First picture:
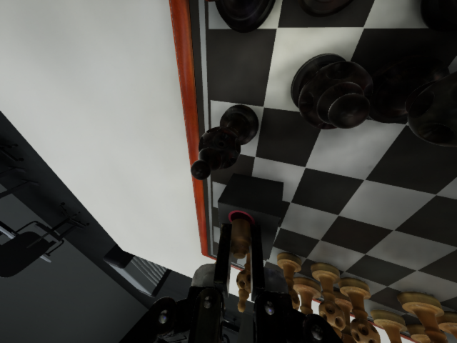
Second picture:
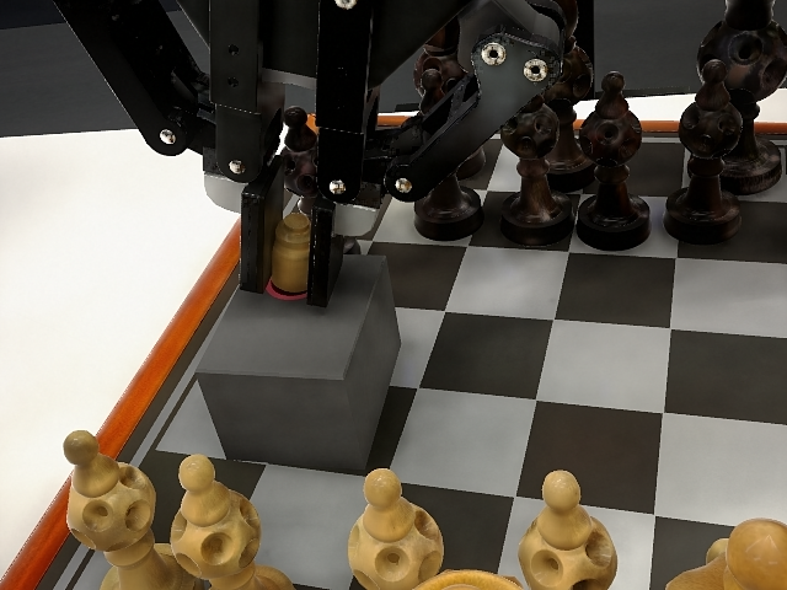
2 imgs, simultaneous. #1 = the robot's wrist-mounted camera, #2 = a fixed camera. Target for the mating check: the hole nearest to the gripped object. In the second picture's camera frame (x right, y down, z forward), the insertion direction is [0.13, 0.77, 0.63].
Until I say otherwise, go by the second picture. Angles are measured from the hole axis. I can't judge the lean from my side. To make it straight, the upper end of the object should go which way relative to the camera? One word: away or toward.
away
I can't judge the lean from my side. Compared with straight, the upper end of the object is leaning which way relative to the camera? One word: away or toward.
toward
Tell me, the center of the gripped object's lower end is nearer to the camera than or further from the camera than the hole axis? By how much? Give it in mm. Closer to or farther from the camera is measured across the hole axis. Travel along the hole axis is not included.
Nearer, 2.0 mm
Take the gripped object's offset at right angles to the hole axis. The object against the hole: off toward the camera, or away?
toward the camera
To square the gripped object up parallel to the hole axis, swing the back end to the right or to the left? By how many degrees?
Left, 13 degrees
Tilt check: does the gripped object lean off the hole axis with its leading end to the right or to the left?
Left
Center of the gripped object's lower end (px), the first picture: [240, 224]
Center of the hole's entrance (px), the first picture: [241, 220]
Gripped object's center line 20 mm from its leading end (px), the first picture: [239, 250]
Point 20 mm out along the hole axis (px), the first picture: [233, 244]
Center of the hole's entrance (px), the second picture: [297, 278]
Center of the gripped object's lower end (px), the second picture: [293, 278]
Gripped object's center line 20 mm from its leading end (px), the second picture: [296, 229]
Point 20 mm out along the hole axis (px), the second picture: [284, 227]
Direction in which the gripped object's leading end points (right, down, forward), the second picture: [-0.11, 0.73, 0.67]
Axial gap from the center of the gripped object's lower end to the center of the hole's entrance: 2.0 mm
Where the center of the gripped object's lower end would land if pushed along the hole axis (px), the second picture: [294, 283]
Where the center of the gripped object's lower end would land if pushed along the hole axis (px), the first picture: [241, 222]
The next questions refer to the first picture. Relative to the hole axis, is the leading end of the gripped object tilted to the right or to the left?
Left
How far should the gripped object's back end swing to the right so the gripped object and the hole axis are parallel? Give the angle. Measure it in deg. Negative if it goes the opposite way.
-14
